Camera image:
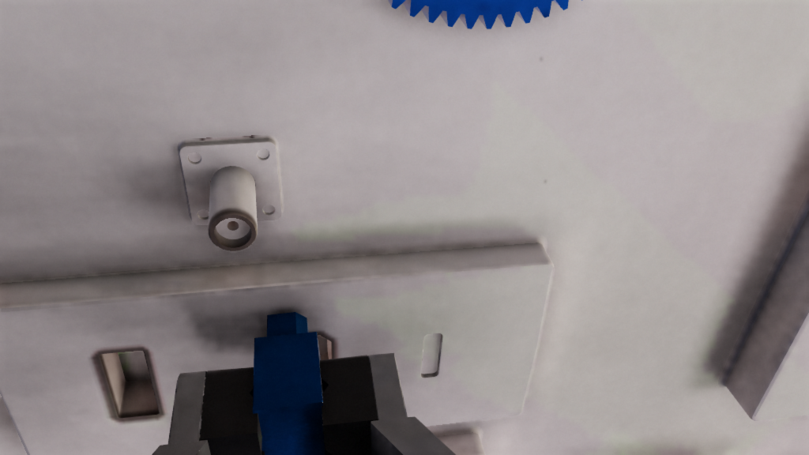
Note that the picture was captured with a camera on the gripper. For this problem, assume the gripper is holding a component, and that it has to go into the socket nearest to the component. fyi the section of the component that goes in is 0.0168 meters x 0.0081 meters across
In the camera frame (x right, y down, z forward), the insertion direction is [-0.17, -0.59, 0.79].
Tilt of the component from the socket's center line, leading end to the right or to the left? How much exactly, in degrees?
Right, 1°
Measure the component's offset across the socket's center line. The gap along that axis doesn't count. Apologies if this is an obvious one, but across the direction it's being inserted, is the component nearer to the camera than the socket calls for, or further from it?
nearer
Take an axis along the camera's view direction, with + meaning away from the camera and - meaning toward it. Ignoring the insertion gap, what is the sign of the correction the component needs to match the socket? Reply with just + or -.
+
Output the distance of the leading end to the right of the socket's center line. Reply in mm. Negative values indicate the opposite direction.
-3
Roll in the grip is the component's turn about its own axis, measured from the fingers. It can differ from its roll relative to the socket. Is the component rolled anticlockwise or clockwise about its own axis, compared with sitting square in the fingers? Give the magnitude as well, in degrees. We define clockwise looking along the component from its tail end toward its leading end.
Anticlockwise, 2°
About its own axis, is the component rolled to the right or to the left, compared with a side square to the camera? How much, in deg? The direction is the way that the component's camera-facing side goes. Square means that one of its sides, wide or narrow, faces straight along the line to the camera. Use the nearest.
Left, 5°
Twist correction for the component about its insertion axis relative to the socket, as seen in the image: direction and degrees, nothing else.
clockwise 3°
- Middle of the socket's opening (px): [306, 368]
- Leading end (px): [290, 341]
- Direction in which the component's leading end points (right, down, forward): [-0.16, -0.59, 0.79]
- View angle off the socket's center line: 48°
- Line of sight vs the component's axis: 45°
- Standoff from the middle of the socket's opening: 2 mm
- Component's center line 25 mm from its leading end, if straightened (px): [297, 439]
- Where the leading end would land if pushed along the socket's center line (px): [290, 336]
